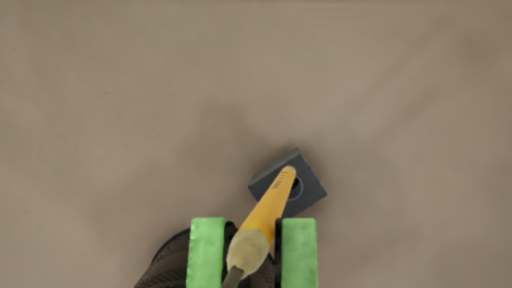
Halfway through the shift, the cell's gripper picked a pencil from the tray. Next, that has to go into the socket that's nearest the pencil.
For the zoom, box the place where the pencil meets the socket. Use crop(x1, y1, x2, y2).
crop(240, 100, 340, 200)
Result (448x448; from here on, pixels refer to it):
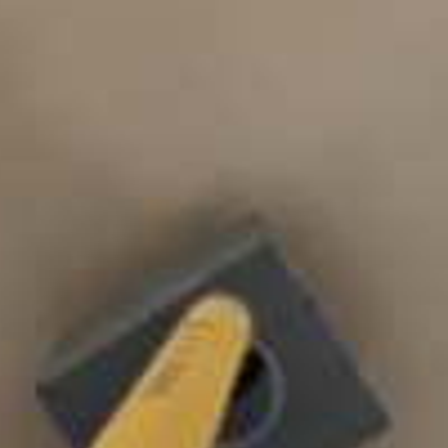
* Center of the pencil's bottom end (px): (220, 323)
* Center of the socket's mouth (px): (220, 390)
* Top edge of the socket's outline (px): (220, 334)
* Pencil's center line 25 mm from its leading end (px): (209, 345)
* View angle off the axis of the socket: 10.5°
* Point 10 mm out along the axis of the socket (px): (221, 406)
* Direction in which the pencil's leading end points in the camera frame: [0.11, -0.03, 0.99]

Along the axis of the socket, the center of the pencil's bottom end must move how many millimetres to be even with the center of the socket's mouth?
Can't tell exactly when looking along the axis: roughly 0 to 19 mm. A look from the side would help.
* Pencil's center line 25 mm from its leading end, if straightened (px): (225, 360)
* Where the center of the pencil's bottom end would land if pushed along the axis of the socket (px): (219, 315)

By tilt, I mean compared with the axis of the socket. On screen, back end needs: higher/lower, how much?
Lower, 3.6°

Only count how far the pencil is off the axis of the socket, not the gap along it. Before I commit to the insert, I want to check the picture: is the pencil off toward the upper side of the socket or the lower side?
It's off toward the upper side in the picture.

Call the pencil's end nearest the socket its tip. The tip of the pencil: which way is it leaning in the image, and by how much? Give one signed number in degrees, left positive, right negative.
-3.9°
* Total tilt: 5.3°
